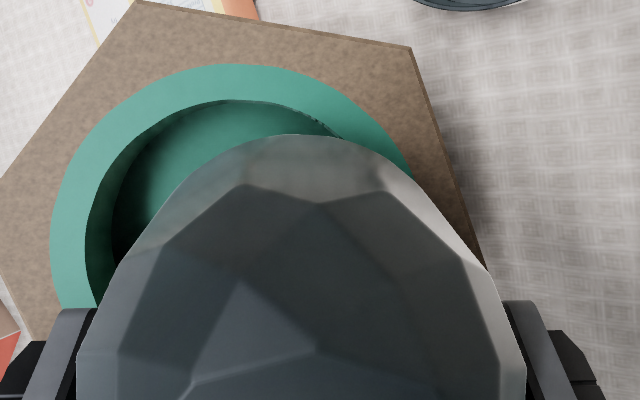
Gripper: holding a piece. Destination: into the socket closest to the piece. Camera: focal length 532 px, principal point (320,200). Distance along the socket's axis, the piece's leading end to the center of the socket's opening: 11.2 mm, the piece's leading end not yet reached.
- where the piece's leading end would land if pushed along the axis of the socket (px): (299,275)
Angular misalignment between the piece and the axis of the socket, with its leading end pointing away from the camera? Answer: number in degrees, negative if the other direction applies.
-7.2
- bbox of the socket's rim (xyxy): [85, 99, 395, 399]
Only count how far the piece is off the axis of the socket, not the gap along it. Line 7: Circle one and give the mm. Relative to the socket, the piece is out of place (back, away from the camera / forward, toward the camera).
Back, away from the camera, 3.2 mm
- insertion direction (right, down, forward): [-0.05, -0.14, 0.99]
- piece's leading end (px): (299,289)
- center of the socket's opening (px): (242,255)
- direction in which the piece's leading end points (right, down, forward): [-0.05, -0.26, 0.96]
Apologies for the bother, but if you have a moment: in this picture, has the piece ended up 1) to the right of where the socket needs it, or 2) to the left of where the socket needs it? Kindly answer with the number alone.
1
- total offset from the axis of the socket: 15.4 mm
